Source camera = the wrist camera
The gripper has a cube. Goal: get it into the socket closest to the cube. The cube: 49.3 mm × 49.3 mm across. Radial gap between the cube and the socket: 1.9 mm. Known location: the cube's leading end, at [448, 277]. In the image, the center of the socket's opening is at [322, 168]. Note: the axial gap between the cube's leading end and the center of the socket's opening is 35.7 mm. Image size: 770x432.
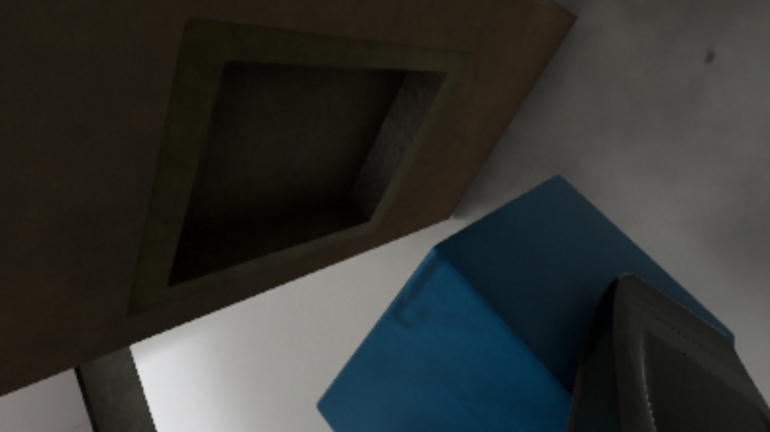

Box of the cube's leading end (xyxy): [312, 171, 558, 406]
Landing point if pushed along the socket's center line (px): [350, 168]
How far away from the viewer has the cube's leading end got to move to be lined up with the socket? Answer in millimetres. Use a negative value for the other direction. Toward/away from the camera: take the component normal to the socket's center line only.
-7.4
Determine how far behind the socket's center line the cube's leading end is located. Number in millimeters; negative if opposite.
+7.4
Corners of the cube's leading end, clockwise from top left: [432, 244], [558, 171], [455, 293], [312, 406]
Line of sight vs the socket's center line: 56 degrees
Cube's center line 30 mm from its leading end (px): [551, 391]
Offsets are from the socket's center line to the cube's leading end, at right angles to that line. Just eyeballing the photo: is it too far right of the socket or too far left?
It's too far right.
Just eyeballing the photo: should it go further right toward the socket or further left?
It should go further left.
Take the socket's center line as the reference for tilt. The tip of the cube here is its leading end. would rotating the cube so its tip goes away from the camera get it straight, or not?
yes
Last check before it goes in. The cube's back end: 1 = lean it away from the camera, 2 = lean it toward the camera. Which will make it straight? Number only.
2
